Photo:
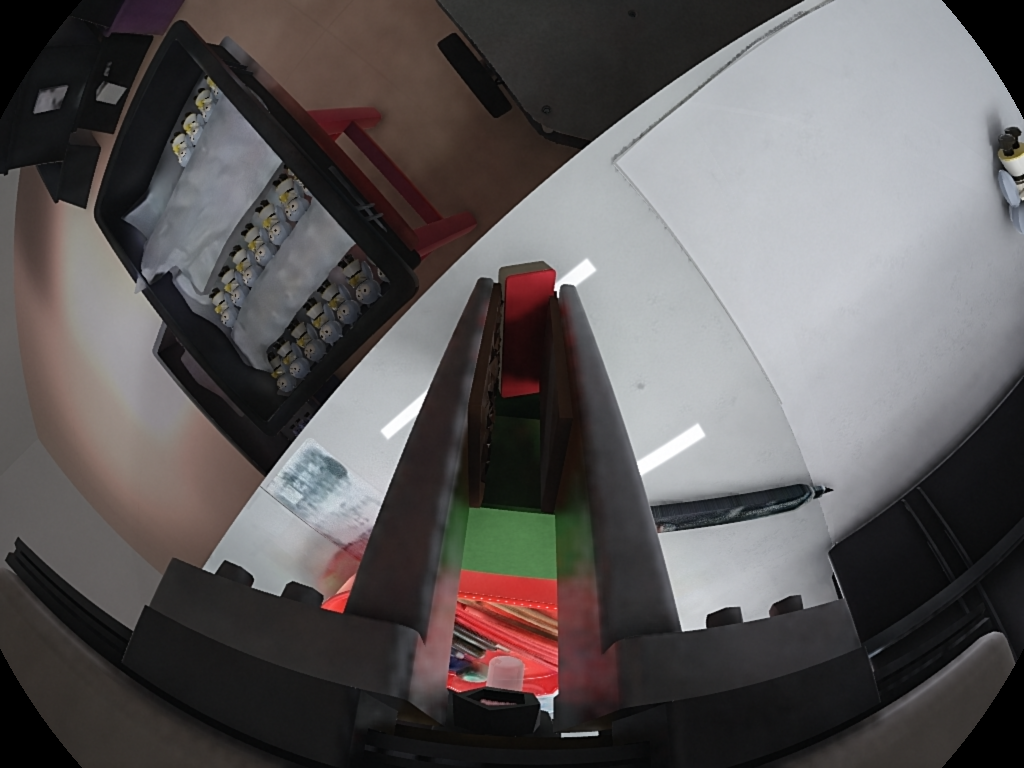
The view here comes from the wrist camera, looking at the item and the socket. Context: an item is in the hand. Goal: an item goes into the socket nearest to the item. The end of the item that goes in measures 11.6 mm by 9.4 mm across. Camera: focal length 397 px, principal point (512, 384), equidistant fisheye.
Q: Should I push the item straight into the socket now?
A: Not yet. Twist the item 19° clockwise, as seen from its back end. Then push it straight in.
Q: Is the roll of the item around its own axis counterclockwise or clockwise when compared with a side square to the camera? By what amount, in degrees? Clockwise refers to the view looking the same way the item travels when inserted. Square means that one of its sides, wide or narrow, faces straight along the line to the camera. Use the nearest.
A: counterclockwise, 16°
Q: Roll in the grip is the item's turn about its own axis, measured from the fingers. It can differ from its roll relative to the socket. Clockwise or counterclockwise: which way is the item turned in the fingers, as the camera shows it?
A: counterclockwise
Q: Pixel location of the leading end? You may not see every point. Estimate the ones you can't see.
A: (517, 387)
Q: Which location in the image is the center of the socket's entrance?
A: (516, 403)
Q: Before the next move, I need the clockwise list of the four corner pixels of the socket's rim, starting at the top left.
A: (492, 388), (545, 393), (544, 420), (485, 414)
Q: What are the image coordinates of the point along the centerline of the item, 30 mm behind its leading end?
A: (524, 281)
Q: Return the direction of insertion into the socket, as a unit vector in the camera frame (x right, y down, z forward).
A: [-0.05, 0.86, 0.51]
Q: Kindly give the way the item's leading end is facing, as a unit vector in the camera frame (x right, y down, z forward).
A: [-0.05, 0.85, 0.52]
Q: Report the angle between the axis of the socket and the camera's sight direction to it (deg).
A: 57°
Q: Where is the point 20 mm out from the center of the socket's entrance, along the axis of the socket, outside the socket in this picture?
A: (521, 338)
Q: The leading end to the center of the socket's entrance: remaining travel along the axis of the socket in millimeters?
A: 5.1 mm
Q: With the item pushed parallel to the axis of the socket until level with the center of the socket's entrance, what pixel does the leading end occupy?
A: (516, 402)
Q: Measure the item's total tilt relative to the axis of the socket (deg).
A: 0°
